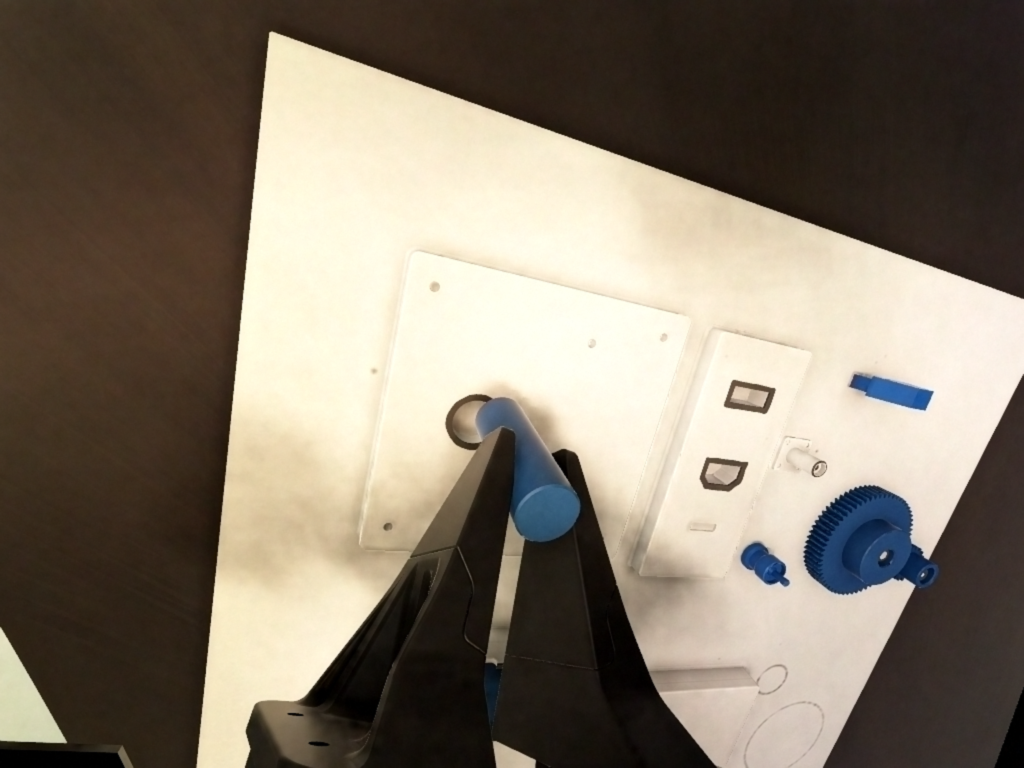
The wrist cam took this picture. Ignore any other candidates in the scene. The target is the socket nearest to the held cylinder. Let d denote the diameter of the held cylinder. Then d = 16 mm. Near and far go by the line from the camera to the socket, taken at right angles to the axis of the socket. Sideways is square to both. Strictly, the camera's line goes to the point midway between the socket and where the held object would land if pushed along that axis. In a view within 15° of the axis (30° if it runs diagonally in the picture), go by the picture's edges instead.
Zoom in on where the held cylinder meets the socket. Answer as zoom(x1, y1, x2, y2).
zoom(360, 320, 620, 580)
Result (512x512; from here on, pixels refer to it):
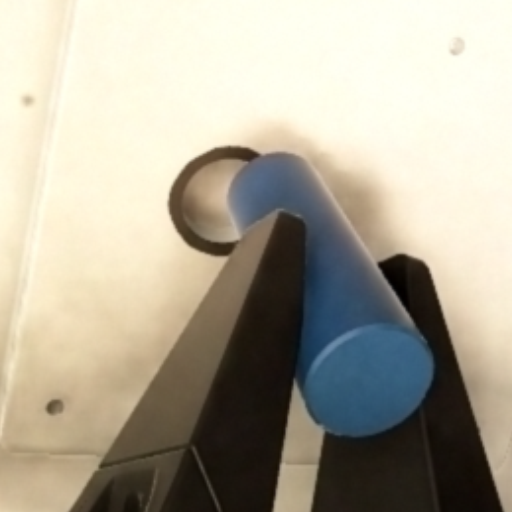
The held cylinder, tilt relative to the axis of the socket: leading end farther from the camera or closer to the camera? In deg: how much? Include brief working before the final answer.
Leading end at (274, 195)
30 mm back along its center line: (325, 295)
If it were straight, that would be at (326, 275)
The difference has a component of 17.3 px farther from the camera
At about 6.42 px/mm, that's 17.3 / 6.42 = 2.7 mm
Its tail end leans asin(2.7 / 30) = 5° that way, so its leading end points closer to the camera
So: closer, 5°
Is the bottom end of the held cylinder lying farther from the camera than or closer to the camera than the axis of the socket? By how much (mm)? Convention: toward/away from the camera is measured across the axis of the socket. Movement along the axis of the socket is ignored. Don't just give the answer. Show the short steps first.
Leading end at (274, 195), socket at (227, 202)
Gap along the axis ≈ 19.9 mm
Pushed straight in, it lands at (249, 157)
Its miss has a component of 28.4 px closer to the camera
Scale that way ≈ 4.96 px/mm
Offset = 28.4 / 4.96 = 5.7 mm
So: closer, 5.7 mm
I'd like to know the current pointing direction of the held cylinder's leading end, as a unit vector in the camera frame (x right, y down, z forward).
[-0.25, -0.38, 0.89]
